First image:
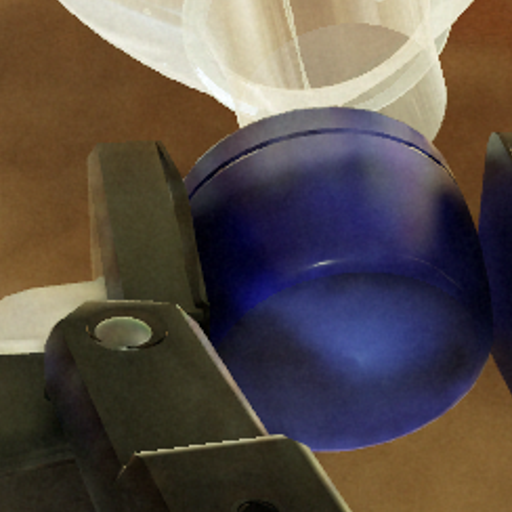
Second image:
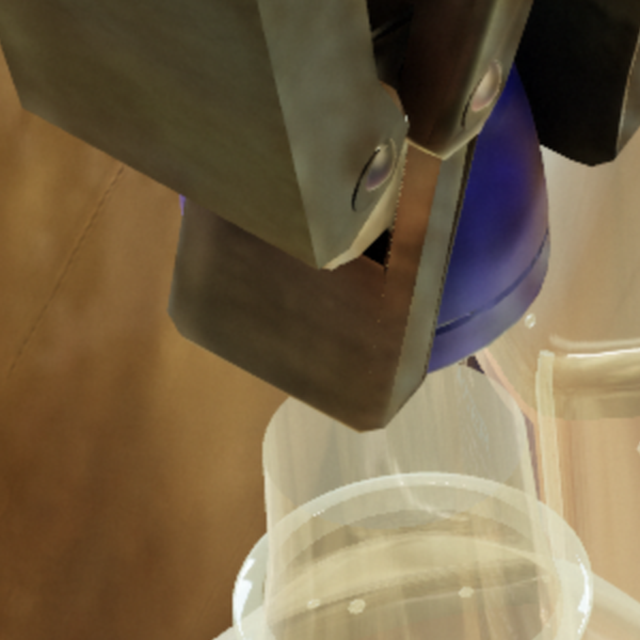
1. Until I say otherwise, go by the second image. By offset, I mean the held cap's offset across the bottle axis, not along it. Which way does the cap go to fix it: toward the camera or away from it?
Toward the camera, 6.2 mm.
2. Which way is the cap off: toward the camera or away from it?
Away from the camera, 6.2 mm.
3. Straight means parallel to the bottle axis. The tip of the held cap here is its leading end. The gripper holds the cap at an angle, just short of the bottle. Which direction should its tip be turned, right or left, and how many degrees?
Left, 3 degrees
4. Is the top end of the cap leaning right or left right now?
Left
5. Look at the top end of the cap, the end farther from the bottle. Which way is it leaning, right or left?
Left
